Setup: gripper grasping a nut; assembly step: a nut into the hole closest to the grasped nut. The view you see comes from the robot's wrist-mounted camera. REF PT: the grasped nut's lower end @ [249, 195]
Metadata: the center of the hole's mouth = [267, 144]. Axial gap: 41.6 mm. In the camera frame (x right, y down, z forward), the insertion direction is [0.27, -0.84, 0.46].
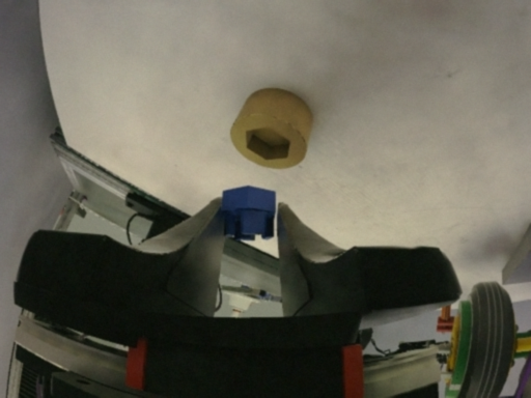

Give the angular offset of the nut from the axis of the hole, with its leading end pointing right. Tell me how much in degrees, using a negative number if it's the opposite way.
-17.0
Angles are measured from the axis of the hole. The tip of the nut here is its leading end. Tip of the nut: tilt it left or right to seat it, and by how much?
Right by 17.0°
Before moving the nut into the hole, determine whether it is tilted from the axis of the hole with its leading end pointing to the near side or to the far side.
Near side
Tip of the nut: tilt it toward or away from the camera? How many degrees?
Away, 7.3°
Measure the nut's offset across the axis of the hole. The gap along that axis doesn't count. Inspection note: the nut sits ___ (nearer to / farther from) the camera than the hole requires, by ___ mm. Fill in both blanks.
Nearer to, 2.4 mm
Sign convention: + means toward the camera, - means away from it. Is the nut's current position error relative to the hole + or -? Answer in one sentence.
The error is +.
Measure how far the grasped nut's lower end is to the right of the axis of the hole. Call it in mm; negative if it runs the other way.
0.7
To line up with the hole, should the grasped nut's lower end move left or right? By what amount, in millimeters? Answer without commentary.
Left, 0.7 mm
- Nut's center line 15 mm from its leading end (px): [248, 221]
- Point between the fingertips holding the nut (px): [250, 197]
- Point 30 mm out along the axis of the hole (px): [253, 180]
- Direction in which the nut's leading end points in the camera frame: [0.01, -0.95, 0.31]
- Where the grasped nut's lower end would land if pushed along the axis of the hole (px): [269, 142]
